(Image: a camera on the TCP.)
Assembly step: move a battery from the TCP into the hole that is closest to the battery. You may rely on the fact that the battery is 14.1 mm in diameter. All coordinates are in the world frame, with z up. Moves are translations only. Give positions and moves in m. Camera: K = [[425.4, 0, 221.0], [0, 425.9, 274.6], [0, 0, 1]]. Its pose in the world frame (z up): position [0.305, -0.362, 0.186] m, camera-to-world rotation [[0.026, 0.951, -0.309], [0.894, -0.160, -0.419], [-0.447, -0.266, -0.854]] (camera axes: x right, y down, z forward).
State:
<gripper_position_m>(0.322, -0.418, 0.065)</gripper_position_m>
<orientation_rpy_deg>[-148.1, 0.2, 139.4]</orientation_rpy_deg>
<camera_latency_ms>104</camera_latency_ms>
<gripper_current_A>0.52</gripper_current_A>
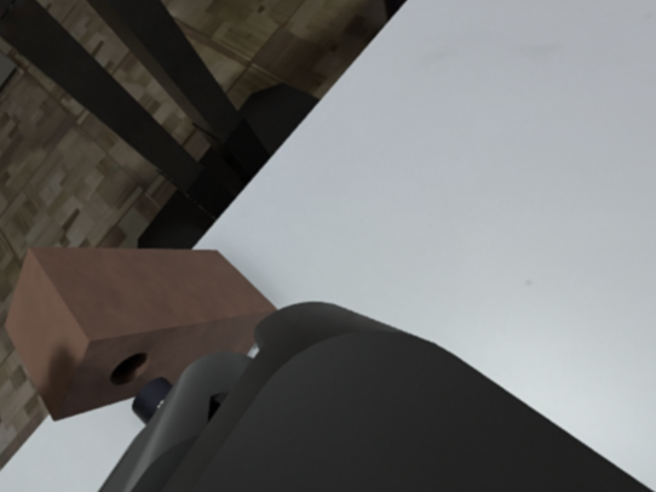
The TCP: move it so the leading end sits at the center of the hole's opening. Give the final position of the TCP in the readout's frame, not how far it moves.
(0.314, -0.425, 0.065)
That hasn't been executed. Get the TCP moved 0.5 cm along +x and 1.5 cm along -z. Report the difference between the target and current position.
(0.005, 0.000, -0.015)
